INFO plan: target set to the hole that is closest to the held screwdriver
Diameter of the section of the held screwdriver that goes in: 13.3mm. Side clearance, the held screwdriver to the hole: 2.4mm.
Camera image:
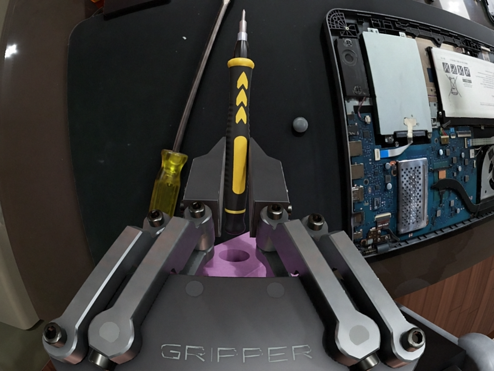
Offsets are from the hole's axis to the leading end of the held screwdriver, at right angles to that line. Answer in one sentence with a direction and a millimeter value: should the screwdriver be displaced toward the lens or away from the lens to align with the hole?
It should be displaced 9.8 mm toward the lens.

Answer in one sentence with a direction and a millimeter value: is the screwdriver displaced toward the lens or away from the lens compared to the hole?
It is displaced 9.8 mm away from the lens.

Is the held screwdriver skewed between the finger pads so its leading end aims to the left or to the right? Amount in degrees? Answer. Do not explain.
0°

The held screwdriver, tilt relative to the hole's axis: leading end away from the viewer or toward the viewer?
Away

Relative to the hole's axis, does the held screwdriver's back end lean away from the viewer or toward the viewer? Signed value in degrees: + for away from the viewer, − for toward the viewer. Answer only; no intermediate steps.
-5

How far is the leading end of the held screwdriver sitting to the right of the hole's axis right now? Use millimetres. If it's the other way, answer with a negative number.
-0.4

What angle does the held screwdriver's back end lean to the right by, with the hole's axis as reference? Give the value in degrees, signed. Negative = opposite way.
-1

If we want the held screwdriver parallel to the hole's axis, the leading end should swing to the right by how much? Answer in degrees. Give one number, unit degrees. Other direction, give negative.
-1
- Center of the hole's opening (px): (234, 255)
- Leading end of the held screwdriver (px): (234, 231)
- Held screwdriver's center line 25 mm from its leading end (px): (235, 191)
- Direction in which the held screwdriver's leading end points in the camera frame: [-0.04, 0.98, 0.21]
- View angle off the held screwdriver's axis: 67°
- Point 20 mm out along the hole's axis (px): (235, 222)
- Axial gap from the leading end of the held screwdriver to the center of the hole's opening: 11.1 mm
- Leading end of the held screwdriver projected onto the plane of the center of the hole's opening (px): (233, 248)
